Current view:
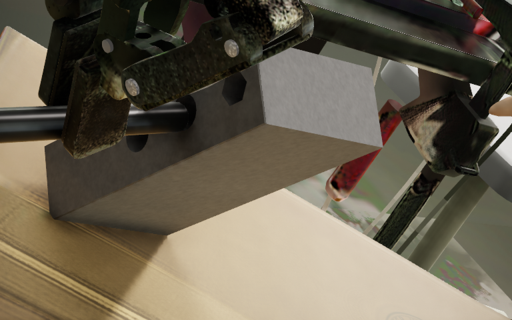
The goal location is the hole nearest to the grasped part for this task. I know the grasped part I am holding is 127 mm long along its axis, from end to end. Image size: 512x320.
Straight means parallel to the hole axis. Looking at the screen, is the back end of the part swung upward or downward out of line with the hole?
downward
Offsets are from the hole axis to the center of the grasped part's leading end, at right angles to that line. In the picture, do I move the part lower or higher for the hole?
Move it higher in the picture.
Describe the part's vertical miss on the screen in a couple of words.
Too far down
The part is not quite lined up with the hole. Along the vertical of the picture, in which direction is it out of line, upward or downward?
Downward
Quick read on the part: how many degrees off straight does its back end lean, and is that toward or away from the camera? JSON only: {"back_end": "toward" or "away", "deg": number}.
{"back_end": "toward", "deg": 15}
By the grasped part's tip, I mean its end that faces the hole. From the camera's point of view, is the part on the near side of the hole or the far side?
The far side.
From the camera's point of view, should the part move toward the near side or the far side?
Toward the near side.
